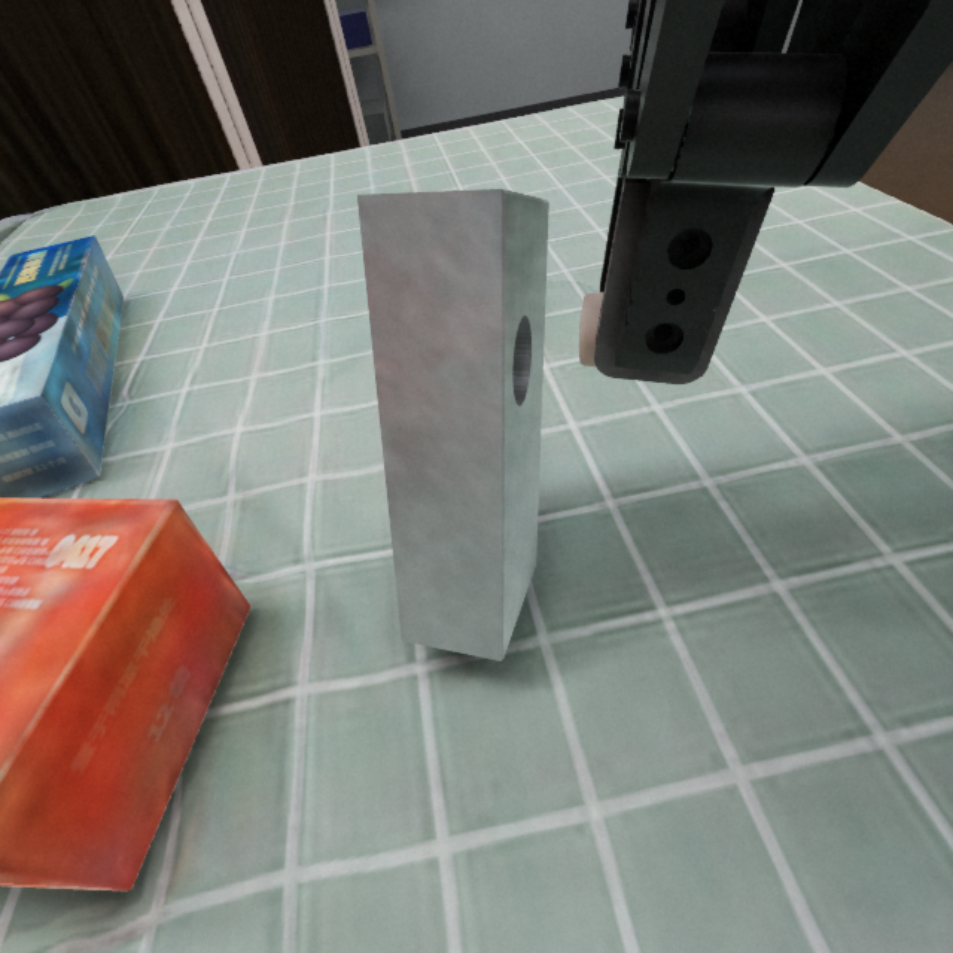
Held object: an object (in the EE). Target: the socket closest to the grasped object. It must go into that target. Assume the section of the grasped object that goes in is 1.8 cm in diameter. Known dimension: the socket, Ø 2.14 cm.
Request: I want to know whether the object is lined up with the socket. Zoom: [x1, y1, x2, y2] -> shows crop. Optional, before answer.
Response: [370, 140, 640, 410]
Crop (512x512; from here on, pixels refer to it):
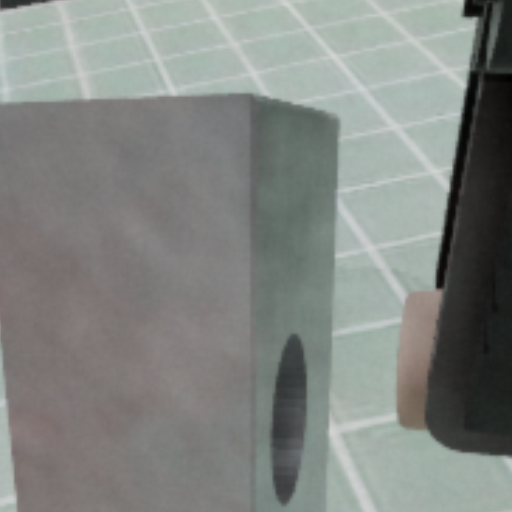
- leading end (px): [403, 361]
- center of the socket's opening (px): [290, 421]
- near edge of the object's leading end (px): [396, 358]
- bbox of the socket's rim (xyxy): [271, 333, 306, 505]
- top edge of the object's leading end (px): [408, 291]
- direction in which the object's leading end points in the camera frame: [-0.96, -0.09, 0.28]
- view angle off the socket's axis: 78 degrees
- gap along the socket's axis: 13.9 mm
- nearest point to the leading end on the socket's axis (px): [399, 426]
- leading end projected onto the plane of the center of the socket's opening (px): [292, 357]
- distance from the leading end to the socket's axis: 7.8 mm
